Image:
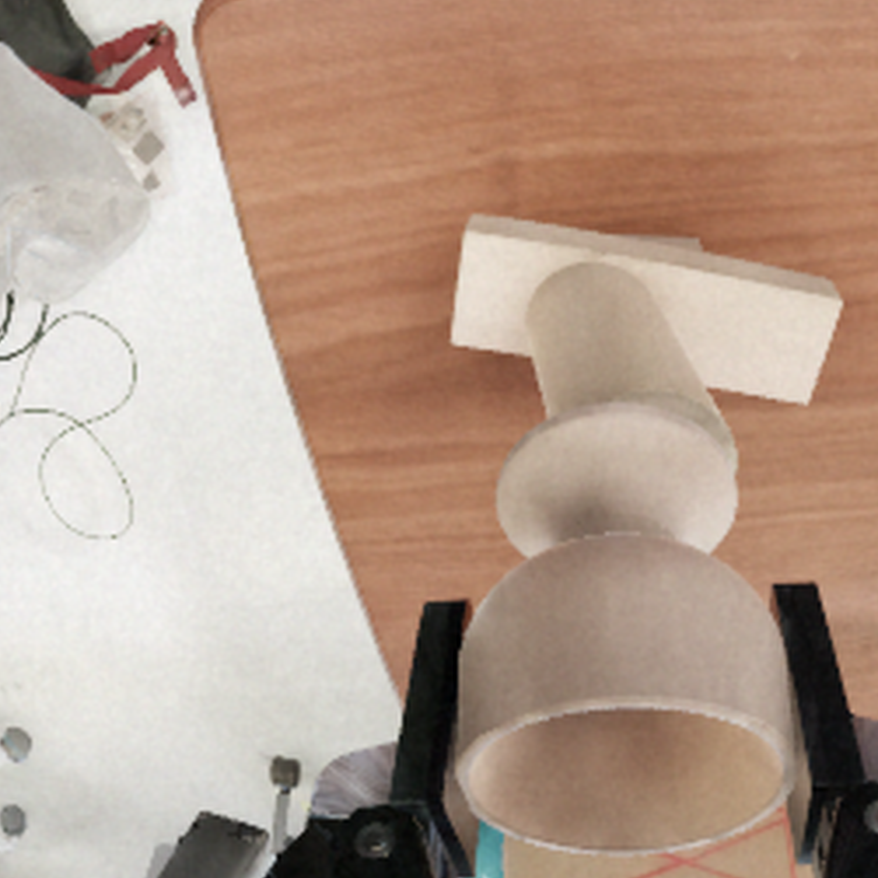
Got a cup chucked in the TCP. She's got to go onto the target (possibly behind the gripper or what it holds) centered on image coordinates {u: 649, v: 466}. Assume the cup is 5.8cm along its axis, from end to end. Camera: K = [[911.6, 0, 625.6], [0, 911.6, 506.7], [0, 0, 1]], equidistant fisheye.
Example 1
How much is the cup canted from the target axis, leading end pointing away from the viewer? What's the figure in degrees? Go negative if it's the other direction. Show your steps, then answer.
If it were straight, the cup would be seen about 35° from end-on
It's seen about 44° from end-on
Its back end leans 44 - 35 = 9° away from the viewer, so its leading end points toward the viewer
=> -9
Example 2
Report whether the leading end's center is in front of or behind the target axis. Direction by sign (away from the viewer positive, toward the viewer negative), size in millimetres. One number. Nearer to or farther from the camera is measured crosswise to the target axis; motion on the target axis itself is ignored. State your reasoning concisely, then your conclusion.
Leading end at (616, 490), target at (649, 466)
Gap along the axis ≈ 5.1 mm
Pushed straight on, it lands at (615, 474)
Its miss has a component of 6.1 px away from the viewer
Scale that way ≈ 4.65 px/mm
Offset = 6.1 / 4.65 = 1.3 mm
=> 1.3
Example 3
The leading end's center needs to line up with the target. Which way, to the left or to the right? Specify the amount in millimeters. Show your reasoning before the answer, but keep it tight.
Leading end at (616, 490), target at (649, 466)
Gap along the axis ≈ 5.1 mm
Pushed straight on, it lands at (615, 474)
Its miss has a component of 34.1 px to the left
Scale that way ≈ 5.61 px/mm
Offset = 34.1 / 5.61 = 6.1 mm
=> 6.1 mm right
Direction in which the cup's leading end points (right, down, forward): [-0.03, -0.71, 0.70]
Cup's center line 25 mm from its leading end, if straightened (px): (619, 585)
